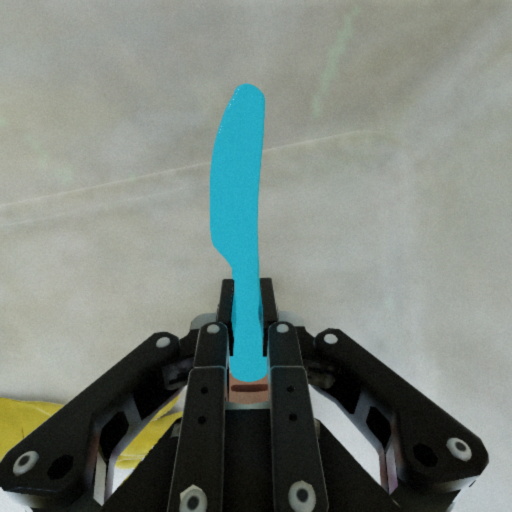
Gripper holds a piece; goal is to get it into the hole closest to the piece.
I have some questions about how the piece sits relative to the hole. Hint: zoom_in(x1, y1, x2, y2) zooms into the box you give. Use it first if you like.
zoom_in(150, 190, 360, 400)
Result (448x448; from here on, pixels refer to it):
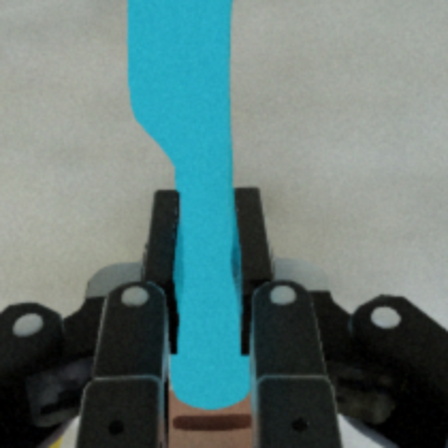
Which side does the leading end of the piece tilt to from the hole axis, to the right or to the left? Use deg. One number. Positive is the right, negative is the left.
0
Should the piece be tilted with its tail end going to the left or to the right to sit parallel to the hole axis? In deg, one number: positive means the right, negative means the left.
0
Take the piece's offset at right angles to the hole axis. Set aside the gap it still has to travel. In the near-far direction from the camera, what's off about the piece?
It's too far from the camera.
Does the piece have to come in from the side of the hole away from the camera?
Yes
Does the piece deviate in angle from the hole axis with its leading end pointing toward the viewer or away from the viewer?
away
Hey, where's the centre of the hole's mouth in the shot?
(214, 422)
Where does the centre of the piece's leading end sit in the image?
(212, 404)
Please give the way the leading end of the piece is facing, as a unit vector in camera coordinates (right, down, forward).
[0.01, 0.87, 0.50]
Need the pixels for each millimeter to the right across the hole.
3.1
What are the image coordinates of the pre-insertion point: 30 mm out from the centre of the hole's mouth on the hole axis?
(212, 342)
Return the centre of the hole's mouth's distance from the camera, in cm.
21.2 cm
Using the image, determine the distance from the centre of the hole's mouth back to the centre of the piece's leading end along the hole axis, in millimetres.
5 mm
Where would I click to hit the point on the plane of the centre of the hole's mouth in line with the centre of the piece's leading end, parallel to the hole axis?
(212, 416)
